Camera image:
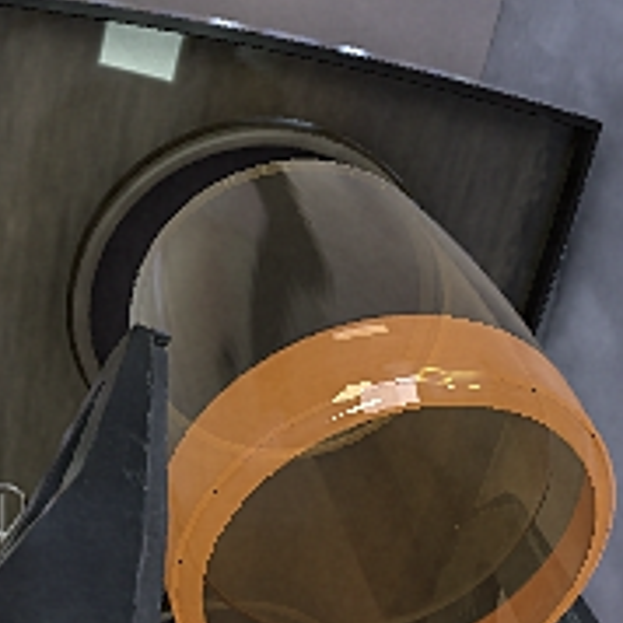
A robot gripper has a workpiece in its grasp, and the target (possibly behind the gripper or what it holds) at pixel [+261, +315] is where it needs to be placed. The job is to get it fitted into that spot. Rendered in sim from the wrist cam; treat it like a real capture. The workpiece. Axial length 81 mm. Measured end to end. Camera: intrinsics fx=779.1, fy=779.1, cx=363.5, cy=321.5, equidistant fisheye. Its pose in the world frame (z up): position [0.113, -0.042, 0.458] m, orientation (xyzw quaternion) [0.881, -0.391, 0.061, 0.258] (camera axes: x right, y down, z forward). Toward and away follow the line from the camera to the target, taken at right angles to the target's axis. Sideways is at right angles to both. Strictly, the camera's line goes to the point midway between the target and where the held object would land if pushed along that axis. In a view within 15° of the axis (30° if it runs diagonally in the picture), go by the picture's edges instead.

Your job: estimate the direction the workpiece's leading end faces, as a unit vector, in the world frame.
[0.05, -0.02, -1.00]
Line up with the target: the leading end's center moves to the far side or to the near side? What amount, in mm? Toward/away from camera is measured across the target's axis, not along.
far side, 4.4 mm
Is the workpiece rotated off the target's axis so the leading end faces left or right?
right
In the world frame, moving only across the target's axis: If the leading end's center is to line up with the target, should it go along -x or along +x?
-x
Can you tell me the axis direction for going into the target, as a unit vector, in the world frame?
[0.00, 0.00, -1.00]
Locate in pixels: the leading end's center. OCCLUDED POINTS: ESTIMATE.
(296, 320)
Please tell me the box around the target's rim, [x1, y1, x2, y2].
[87, 145, 424, 461]
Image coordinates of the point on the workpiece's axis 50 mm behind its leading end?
(353, 451)
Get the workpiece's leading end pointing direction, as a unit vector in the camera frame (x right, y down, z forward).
[-0.26, -0.43, 0.86]
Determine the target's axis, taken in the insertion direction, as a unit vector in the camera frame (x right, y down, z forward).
[-0.31, -0.41, 0.86]
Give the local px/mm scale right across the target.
4.1
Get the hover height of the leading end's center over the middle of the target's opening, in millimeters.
18.6 mm
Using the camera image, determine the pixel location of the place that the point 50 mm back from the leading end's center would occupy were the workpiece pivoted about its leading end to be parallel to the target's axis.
(368, 444)
